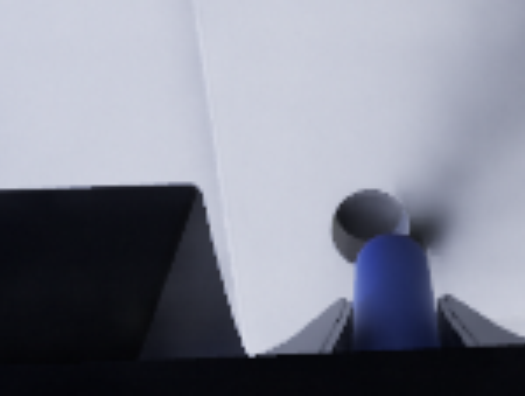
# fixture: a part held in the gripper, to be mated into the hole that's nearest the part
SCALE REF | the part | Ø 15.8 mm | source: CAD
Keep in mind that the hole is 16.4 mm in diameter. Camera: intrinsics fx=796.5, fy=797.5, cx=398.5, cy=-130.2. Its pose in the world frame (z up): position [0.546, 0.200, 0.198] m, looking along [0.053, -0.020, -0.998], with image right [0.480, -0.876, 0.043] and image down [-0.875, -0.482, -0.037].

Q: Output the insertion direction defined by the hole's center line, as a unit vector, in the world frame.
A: [0.00, 0.00, -1.00]
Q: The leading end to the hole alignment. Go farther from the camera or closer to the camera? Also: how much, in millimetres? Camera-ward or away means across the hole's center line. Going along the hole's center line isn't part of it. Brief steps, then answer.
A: Leading end at x=392, y=270, hole at x=369, y=228
Gap along the axis ≈ 7.1 mm
Pushed straight in, it lands at x=390, y=255
Its miss has a component of 27.9 px farther from the camera
Scale that way ≈ 4.64 px/mm
Offset = 27.9 / 4.64 = 6.0 mm
Answer: closer, 6.0 mm
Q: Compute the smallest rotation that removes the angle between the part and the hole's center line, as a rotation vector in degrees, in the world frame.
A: [1, 0, 0]
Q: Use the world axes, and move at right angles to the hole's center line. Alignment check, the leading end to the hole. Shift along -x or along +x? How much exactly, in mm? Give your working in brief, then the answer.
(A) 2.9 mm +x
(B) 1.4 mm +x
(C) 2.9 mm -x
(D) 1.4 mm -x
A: Move right ≈ -4.3 mm, along [0.52, -0.85, 0.00]
Move farther from the camera ≈ -6.0 mm, along [-0.85, -0.52, 0.00]
x: -4.3 × 0.52 + -6.0 × -0.85 = 2.9 mm
Answer: A
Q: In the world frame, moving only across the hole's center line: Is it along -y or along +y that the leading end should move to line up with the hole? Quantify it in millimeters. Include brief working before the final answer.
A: Move right ≈ -4.3 mm, along [0.52, -0.85, 0.00]
Move farther from the camera ≈ -6.0 mm, along [-0.85, -0.52, 0.00]
y: -4.3 × -0.85 + -6.0 × -0.52 = 6.8 mm
Answer: +y, 6.8 mm
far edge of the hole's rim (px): x=371, y=267
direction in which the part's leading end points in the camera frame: [-0.03, 0.04, 1.00]
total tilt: 1°
